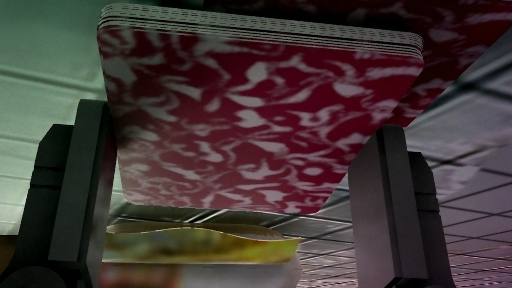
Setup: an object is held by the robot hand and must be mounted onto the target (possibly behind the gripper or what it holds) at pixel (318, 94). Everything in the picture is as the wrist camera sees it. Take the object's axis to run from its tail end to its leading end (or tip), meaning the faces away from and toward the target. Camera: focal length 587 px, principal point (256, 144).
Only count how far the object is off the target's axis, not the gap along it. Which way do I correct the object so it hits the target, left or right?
right
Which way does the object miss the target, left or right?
left
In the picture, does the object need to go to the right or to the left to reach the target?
It needs to go to the right.
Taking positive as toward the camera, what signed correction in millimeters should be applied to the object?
+2.8 mm
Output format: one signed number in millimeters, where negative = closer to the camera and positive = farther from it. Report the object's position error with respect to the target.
2.8
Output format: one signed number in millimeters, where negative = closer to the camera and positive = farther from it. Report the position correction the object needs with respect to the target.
-2.8
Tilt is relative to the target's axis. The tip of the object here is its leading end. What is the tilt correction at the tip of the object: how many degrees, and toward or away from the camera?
6° toward the camera
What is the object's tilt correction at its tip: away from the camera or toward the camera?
The tip needs 6° toward the camera.
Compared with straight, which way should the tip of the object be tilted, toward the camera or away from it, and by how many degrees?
Toward the camera, 6°
